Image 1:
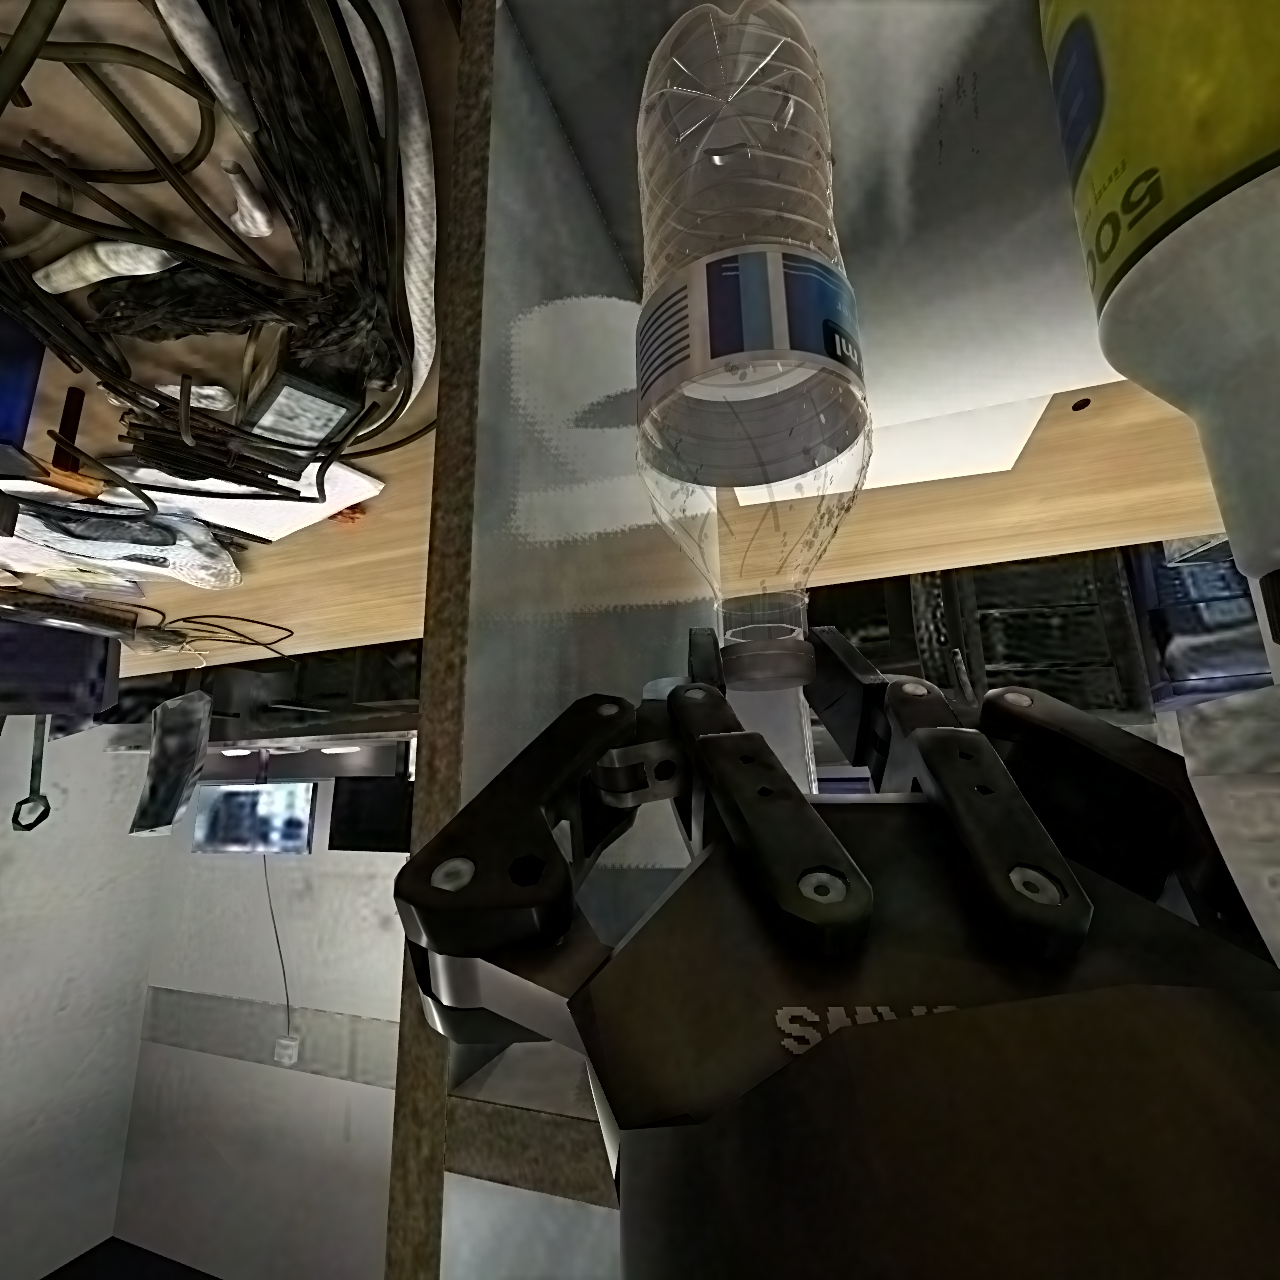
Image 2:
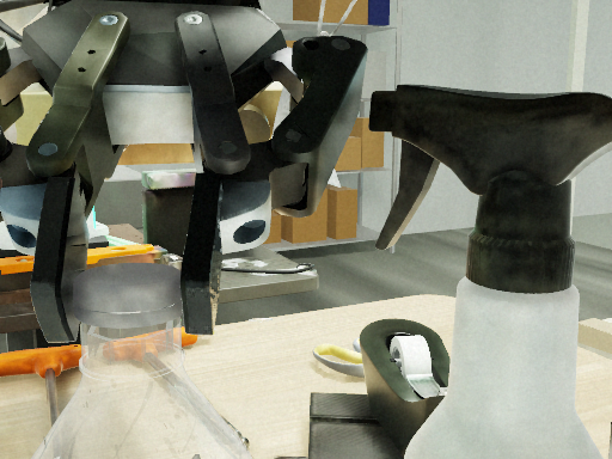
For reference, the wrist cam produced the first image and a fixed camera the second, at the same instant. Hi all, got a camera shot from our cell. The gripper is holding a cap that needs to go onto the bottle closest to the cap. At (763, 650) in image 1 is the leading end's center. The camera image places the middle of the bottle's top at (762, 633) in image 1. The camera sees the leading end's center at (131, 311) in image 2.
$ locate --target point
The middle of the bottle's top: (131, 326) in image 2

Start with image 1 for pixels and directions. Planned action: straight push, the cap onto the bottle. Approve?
Yes. It's lined up and straight, so slide it straight on.
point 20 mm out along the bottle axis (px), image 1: (767, 707)
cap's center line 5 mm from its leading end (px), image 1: (765, 668)
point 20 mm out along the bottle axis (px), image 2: (127, 246)
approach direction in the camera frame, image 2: [0.00, 0.98, 0.19]
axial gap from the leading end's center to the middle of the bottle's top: 4.3 mm
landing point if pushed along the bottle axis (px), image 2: (132, 328)
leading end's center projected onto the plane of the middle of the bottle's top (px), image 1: (762, 634)
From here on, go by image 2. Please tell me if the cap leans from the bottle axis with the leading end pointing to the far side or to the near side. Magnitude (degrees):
near side, 1 degree
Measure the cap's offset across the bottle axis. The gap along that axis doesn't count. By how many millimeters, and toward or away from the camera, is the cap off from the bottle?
1.5 mm toward the camera.
